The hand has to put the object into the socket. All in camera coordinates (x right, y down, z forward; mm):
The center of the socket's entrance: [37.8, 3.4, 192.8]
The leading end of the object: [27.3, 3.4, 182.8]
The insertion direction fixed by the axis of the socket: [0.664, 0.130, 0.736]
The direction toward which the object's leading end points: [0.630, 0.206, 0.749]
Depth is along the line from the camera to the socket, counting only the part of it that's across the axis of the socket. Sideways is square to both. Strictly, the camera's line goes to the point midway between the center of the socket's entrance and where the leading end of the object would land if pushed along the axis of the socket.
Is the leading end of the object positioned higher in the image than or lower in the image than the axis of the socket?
Lower

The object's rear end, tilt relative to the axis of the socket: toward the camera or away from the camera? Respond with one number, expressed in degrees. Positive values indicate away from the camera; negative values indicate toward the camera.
-1

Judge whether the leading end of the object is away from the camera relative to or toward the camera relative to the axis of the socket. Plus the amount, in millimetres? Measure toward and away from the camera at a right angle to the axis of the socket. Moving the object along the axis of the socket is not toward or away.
Away, 0.7 mm

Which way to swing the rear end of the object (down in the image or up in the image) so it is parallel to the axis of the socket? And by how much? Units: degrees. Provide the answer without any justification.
Down, 5°
